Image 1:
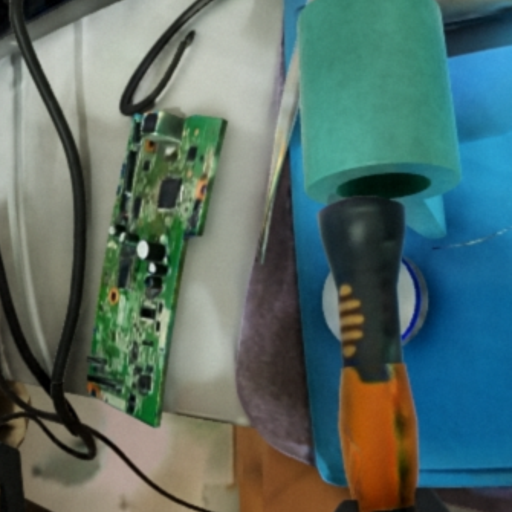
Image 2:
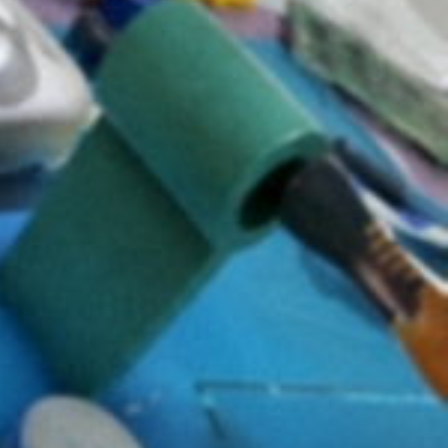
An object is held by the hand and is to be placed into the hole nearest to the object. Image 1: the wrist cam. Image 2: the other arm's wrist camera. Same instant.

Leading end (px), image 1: [361, 203]
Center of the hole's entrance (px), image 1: [383, 187]
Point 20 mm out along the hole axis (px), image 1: [392, 278]
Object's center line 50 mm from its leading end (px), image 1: [380, 450]
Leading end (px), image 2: [300, 185]
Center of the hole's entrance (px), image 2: [273, 194]
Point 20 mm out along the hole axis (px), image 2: [333, 269]
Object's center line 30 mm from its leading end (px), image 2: [400, 294]
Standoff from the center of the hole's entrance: 4.6 mm
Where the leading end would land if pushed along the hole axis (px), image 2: [285, 168]
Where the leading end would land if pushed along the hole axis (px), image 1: [359, 182]

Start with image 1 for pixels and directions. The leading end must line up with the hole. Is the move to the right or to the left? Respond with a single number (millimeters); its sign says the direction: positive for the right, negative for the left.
5.0

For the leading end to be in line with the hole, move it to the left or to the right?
Right

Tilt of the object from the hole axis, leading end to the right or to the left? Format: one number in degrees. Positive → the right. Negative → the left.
0.8

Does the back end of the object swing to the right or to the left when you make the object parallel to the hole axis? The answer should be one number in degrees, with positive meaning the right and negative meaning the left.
0.8

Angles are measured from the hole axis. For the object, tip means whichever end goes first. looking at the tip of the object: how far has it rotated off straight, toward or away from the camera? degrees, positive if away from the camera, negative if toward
+4.5°

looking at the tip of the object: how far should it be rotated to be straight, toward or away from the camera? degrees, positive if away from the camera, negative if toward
-4.5°

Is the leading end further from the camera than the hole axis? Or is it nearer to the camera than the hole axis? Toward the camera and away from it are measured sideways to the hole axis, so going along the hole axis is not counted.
Nearer

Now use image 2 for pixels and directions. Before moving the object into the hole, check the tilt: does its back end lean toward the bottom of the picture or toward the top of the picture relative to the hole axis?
Up

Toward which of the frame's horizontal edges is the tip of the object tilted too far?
Toward the bottom edge
